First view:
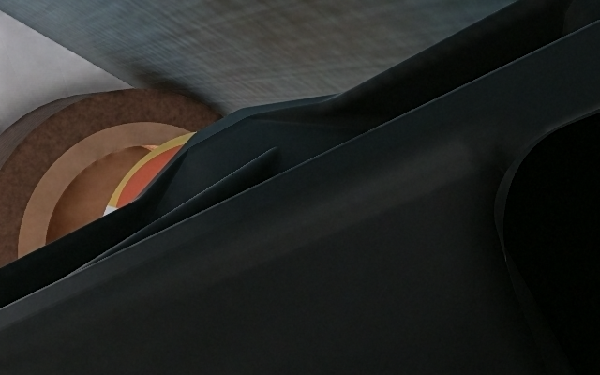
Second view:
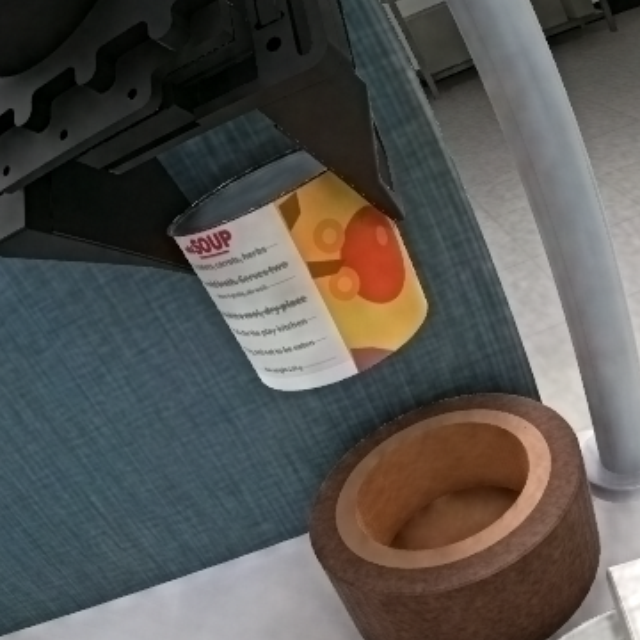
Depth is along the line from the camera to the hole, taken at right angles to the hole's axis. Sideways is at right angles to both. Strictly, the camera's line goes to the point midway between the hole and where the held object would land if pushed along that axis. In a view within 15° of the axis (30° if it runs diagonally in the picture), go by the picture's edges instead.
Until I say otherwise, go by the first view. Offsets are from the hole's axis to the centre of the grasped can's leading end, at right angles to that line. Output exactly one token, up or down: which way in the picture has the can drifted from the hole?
up

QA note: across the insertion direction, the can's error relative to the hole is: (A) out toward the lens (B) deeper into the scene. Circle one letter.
A

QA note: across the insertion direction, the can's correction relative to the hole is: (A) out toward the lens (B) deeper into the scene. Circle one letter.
B

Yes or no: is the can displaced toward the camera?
Yes
